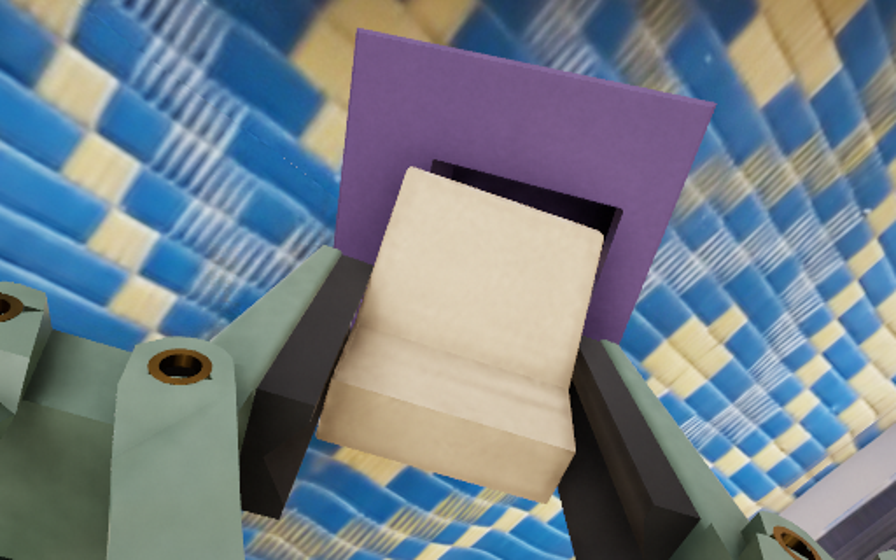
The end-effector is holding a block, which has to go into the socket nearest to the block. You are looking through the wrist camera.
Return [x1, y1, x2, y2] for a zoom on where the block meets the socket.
[330, 60, 770, 500]
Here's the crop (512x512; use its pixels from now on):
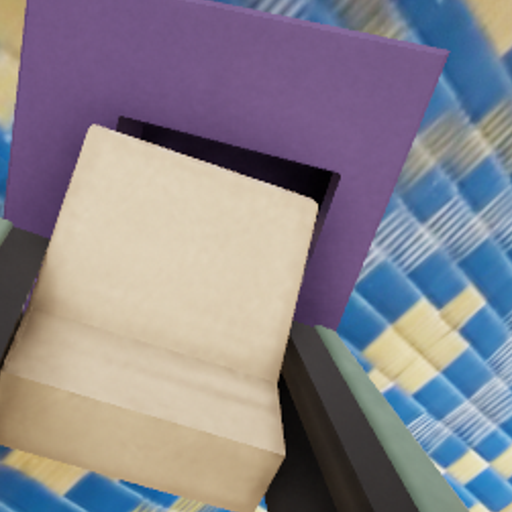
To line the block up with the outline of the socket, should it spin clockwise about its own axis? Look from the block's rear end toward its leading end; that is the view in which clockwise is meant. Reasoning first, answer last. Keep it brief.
Across its leading end, its midline runs from (59, 231) to (267, 298)
Matched to the socket, that would run from (56, 243) to (272, 287)
So it's rolled about 7° clockwise
Answer: No
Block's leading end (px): (165, 265)
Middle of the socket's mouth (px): (197, 246)
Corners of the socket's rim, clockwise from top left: (118, 115), (341, 173), (271, 368), (84, 304)
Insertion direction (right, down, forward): [0.30, -0.34, 0.89]
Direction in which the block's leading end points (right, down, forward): [0.03, -0.37, 0.93]
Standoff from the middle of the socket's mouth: 15.5 mm
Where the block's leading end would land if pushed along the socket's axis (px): (181, 243)
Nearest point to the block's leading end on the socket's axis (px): (183, 269)
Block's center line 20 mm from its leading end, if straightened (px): (137, 303)
